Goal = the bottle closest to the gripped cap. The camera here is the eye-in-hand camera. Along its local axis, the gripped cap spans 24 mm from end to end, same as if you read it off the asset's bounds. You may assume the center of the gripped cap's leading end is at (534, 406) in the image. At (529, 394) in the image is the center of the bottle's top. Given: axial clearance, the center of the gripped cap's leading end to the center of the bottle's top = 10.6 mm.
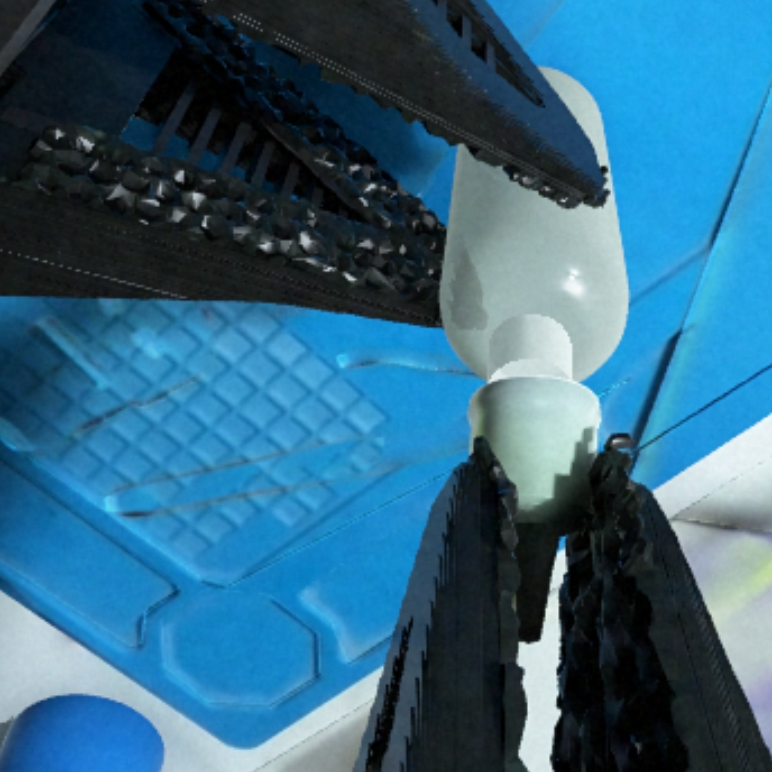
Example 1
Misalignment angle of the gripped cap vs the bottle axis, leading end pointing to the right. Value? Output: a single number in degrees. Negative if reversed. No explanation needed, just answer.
1
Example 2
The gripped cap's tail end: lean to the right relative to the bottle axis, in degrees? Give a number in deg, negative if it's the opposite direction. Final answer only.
-1
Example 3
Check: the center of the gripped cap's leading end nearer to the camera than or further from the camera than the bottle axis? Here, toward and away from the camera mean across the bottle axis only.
nearer
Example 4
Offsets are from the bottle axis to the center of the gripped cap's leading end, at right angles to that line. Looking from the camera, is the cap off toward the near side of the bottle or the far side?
Near side
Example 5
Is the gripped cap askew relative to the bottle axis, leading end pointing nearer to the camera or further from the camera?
nearer
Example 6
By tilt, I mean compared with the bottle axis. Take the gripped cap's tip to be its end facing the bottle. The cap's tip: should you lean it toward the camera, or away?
away
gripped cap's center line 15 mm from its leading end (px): (531, 544)
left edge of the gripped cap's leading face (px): (467, 405)
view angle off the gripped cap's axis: 65°
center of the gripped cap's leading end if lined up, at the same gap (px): (529, 455)
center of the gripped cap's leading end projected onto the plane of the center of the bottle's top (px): (533, 347)
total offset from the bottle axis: 7 mm
